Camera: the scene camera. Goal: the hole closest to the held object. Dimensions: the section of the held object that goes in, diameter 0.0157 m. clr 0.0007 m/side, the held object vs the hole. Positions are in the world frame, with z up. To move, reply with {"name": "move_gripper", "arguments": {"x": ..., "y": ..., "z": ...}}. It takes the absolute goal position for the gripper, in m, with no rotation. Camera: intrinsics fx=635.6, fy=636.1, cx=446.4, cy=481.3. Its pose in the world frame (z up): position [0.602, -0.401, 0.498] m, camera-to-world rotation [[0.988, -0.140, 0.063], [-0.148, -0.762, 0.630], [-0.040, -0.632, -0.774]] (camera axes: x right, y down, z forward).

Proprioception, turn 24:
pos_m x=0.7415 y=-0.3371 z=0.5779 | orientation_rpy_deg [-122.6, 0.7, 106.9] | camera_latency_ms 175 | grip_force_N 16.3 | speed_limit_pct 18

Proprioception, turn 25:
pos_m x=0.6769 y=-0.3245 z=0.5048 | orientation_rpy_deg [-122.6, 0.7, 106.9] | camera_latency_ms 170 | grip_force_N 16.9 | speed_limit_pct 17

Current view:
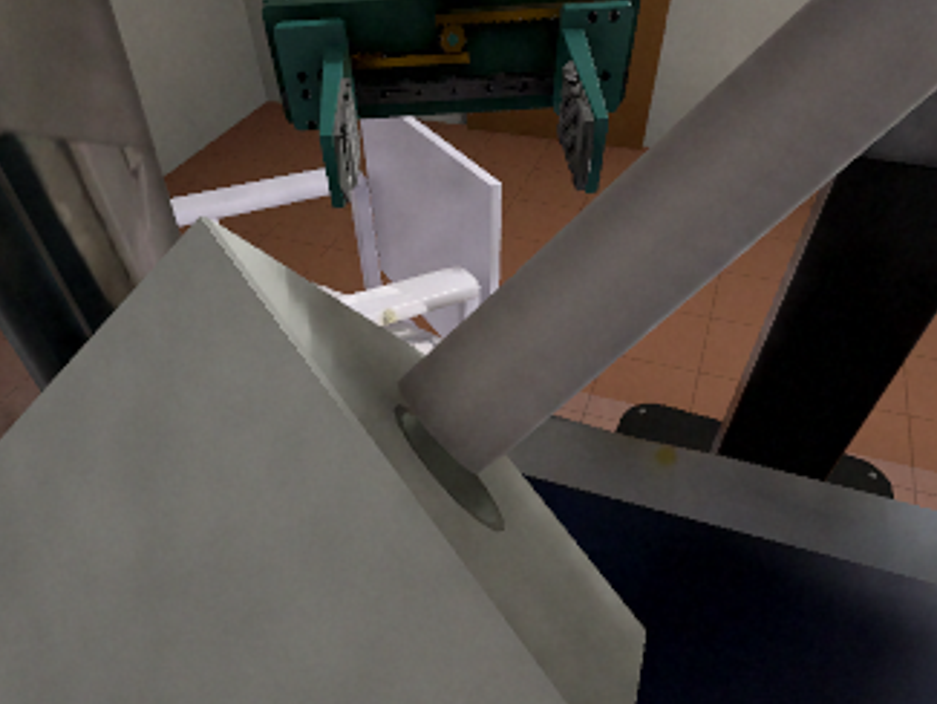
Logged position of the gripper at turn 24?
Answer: x=0.7415 y=-0.3371 z=0.5779

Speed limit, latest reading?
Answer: 17%

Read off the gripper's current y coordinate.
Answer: -0.3245 m
